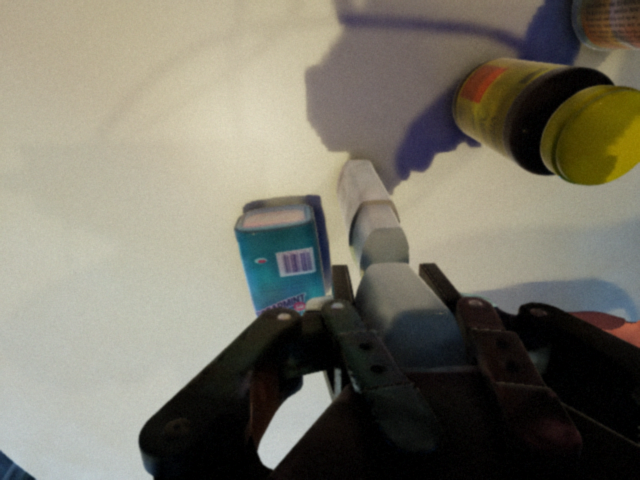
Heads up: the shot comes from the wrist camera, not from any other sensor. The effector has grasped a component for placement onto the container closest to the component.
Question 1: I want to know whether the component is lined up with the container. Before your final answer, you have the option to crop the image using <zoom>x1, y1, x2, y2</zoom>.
<zoom>220, 190, 480, 450</zoom>
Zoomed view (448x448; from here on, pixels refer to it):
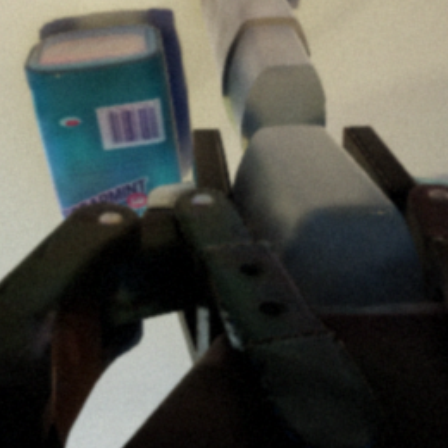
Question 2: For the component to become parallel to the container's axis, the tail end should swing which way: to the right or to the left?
left
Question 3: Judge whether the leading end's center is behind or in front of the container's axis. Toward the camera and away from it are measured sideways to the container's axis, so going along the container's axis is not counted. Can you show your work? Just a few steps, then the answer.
Leading end at (288, 214), container at (283, 126)
Gap along the axis ≈ 33.4 mm
Pushed straight on, it lands at (263, 135)
Its miss has a component of 2.8 px away from the viewer
Scale that way ≈ 2.81 px/mm
Offset = 2.8 / 2.81 = 1.0 mm
So: behind
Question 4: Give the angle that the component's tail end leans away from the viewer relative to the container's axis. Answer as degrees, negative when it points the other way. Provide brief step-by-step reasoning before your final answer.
If it were straight, the component would be seen about 44° from end-on
It's seen about 29° from end-on
Its tail end leans 44 - 29 = 15° toward the viewer, so its leading end points away from the viewer
So: -15
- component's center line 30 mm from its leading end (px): (324, 283)
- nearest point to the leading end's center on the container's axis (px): (312, 203)
